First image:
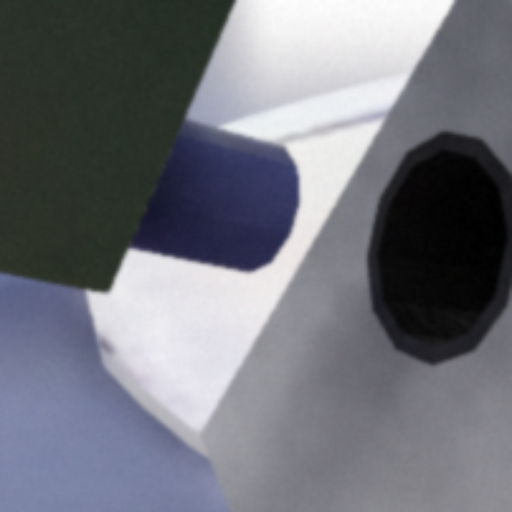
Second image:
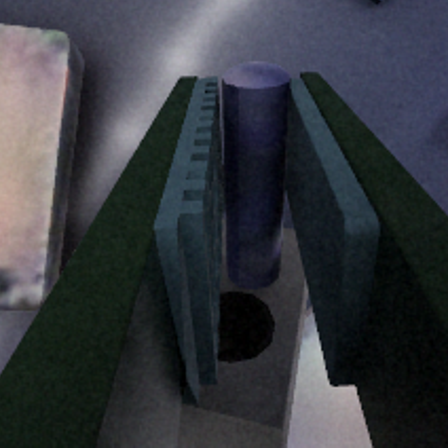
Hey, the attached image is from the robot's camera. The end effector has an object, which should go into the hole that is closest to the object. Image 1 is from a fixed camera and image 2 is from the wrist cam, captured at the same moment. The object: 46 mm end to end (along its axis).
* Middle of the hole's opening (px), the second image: (232, 323)
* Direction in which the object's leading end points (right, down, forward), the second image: [0.00, 0.90, 0.43]
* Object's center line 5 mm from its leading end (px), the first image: (220, 198)
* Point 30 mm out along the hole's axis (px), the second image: (233, 211)
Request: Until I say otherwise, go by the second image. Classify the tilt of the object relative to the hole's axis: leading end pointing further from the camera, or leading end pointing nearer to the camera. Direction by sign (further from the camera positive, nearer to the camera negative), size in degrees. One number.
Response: 5
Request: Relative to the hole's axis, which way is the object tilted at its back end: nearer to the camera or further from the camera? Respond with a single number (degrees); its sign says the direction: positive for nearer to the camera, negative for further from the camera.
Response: 5
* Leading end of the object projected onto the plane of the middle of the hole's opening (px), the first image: (408, 229)
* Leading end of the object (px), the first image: (267, 209)
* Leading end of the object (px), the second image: (253, 271)
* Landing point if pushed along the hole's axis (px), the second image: (252, 321)
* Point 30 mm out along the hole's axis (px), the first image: (128, 203)
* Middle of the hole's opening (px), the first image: (437, 247)
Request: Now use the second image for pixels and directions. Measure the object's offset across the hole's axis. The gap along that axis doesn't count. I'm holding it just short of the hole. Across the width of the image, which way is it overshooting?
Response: To the right.
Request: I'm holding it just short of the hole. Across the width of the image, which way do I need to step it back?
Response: To the left.
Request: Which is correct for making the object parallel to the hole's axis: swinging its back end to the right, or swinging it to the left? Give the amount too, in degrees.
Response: 1° right
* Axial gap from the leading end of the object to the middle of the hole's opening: 14.3 mm
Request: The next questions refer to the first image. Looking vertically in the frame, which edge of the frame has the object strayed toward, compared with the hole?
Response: The top edge
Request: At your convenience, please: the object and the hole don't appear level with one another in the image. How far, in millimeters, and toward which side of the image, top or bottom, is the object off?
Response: Toward the top, 1.3 mm
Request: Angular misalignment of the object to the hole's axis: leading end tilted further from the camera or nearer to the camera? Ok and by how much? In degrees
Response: 3° further
